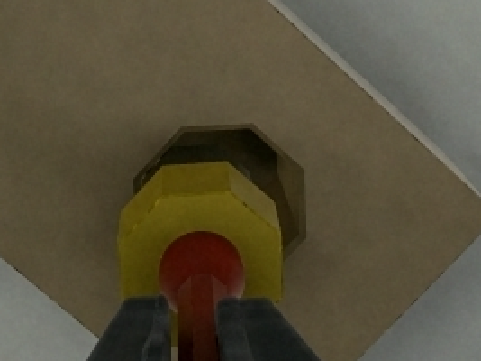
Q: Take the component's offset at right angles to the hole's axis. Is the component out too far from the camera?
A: No
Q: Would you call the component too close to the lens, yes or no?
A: Yes
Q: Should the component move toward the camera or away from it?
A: away
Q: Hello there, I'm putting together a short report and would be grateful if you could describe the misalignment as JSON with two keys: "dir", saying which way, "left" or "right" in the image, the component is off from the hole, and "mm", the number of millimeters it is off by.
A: {"dir": "left", "mm": 3.2}
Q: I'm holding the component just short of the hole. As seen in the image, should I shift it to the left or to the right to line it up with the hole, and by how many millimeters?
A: To the right, 3.2 mm
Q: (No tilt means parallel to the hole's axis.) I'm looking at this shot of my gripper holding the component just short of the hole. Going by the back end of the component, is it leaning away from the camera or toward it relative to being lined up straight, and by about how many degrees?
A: Away from the camera, 3°
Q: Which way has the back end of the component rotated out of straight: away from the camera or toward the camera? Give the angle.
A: Away from the camera, 3°
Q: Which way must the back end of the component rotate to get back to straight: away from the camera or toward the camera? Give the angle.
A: Toward the camera, 3°
